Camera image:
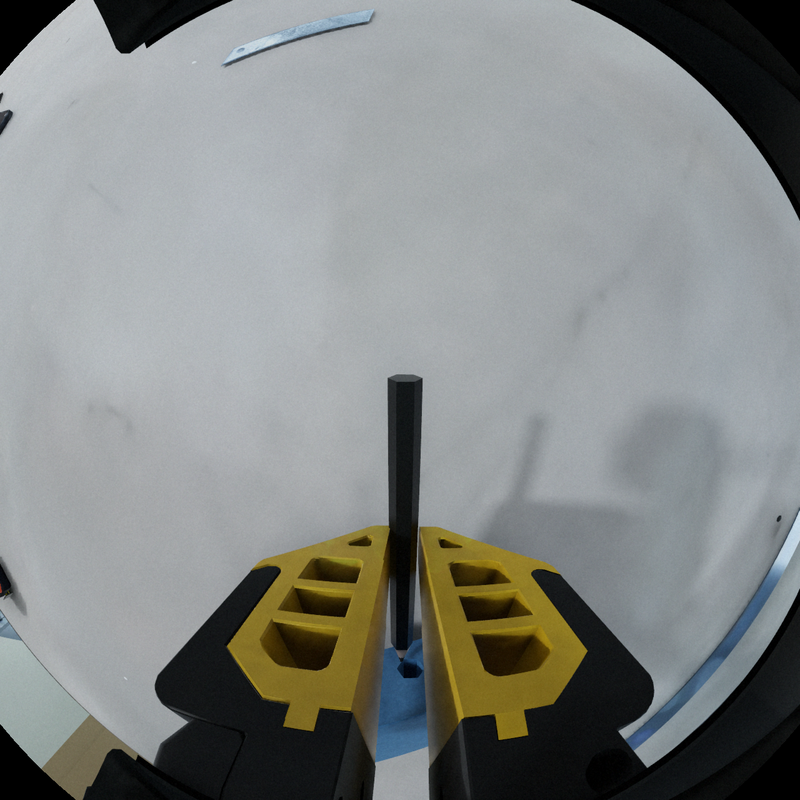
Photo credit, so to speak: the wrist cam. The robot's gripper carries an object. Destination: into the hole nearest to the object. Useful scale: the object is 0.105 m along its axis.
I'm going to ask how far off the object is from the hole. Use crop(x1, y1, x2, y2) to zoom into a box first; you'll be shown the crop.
crop(370, 600, 470, 700)
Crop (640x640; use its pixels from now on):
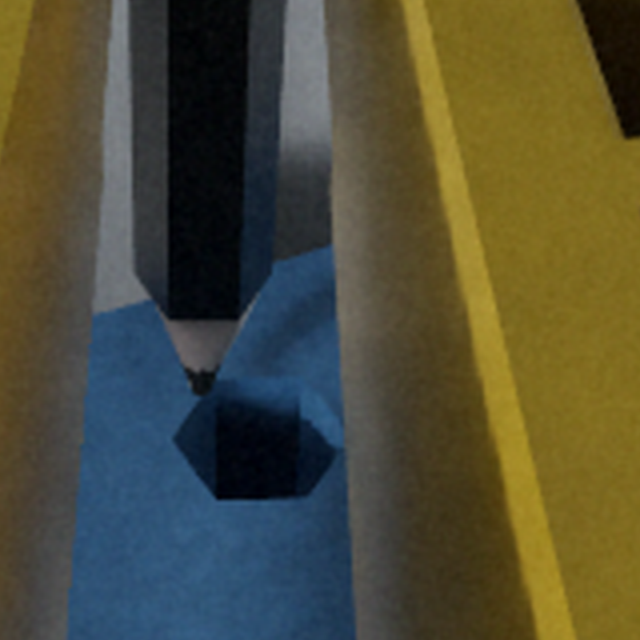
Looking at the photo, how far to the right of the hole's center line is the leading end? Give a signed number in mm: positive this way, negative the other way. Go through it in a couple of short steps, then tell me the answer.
Leading end at (201, 388), hole at (260, 437)
Gap along the axis ≈ 2.3 mm
Pushed straight in, it lands at (201, 406)
Its miss has a component of 59.9 px left
Scale that way ≈ 17.35 px/mm
Offset = 59.9 / 17.35 = 3.5 mm
So: -3.5
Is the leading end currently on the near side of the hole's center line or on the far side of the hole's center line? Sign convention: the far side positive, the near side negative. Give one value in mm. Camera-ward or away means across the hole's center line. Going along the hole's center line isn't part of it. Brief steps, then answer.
Leading end at (201, 388), hole at (260, 437)
Gap along the axis ≈ 2.3 mm
Pushed straight in, it lands at (201, 406)
Its miss has a component of 30.4 px to the far side
Scale that way ≈ 13.66 px/mm
Offset = 30.4 / 13.66 = 2.2 mm
So: 2.2
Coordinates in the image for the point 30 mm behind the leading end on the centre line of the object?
(206, 93)
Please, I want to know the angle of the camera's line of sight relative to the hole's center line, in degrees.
30°
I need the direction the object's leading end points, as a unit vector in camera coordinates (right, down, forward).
[-0.01, 0.95, 0.30]
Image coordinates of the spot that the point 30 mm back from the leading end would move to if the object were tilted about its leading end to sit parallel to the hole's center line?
(199, 91)
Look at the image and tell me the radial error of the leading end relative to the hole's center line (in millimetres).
4.1 mm
